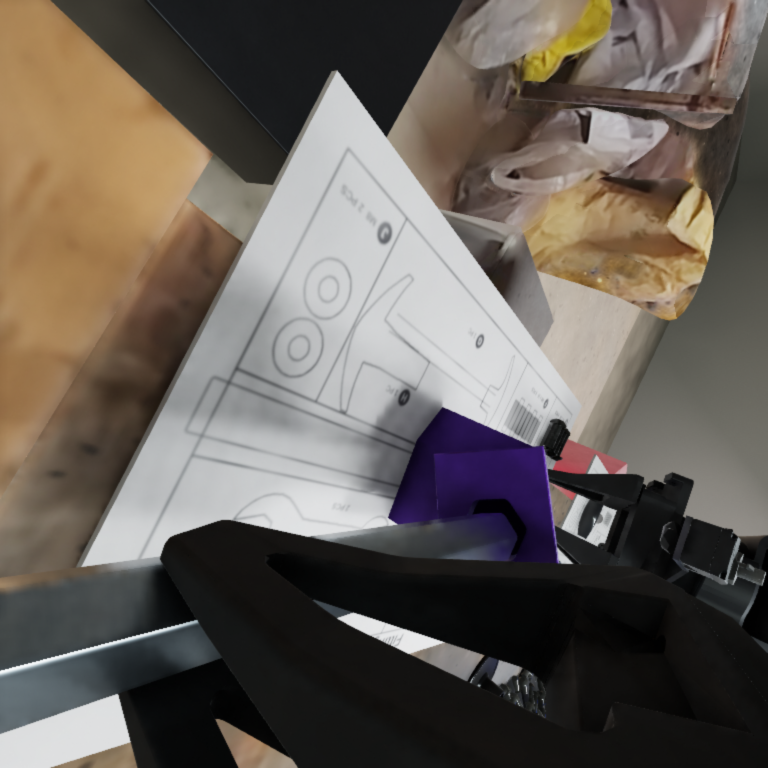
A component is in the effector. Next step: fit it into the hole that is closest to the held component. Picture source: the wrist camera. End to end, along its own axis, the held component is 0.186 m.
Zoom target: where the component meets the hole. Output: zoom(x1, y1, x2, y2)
zoom(330, 390, 550, 610)
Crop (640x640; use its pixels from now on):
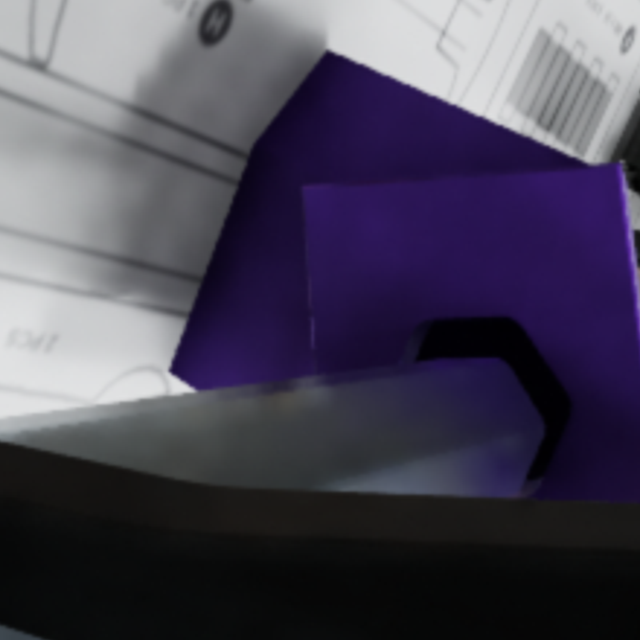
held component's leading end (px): (477, 424)
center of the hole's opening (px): (474, 406)
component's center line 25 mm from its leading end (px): (382, 446)
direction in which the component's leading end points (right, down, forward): [0.61, 0.16, 0.78]
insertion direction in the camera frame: [0.34, 0.19, 0.92]

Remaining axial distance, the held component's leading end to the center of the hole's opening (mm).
Can't tell exactly when looking along the axis: about 0 to 14 mm. A side view would settle it.

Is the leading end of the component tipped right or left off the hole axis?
right

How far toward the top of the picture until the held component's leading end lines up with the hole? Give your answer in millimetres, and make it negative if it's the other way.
1.9

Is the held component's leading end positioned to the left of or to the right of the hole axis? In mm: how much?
0.6 mm right

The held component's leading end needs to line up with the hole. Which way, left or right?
left
